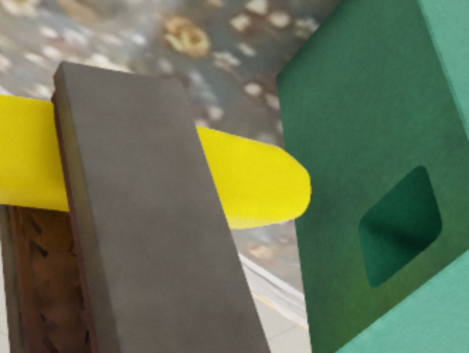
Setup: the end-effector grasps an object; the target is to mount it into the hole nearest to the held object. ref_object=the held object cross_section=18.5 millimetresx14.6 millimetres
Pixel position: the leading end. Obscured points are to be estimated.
(288, 193)
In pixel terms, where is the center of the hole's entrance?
(397, 226)
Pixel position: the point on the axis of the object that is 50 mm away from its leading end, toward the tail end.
(27, 154)
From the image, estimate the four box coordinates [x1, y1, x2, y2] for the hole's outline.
[355, 159, 445, 293]
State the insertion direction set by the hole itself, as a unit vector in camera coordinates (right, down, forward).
[0.89, 0.32, 0.32]
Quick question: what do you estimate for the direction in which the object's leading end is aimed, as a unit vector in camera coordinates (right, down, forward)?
[0.87, 0.16, 0.47]
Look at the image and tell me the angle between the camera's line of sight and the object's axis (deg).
53 degrees
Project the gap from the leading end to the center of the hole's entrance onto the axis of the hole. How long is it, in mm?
18.6 mm
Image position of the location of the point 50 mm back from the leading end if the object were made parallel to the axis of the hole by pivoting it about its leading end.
(29, 102)
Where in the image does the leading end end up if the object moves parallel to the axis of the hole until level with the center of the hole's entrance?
(370, 222)
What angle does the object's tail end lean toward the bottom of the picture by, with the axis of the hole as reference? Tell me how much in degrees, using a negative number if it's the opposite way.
+9
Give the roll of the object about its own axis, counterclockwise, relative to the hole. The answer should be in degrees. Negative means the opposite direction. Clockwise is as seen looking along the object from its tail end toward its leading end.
-26
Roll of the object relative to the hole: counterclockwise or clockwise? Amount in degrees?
Clockwise, 26 degrees
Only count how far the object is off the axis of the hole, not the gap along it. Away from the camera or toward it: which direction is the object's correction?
Toward the camera.
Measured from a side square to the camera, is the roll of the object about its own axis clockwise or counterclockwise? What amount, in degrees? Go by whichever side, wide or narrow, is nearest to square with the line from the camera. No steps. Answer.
Counterclockwise, 15 degrees
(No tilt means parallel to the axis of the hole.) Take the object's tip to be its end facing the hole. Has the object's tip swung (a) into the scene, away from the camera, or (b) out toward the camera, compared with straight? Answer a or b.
a
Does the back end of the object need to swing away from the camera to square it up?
Yes
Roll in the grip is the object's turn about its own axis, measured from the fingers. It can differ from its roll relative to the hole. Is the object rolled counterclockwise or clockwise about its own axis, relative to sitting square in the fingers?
Clockwise
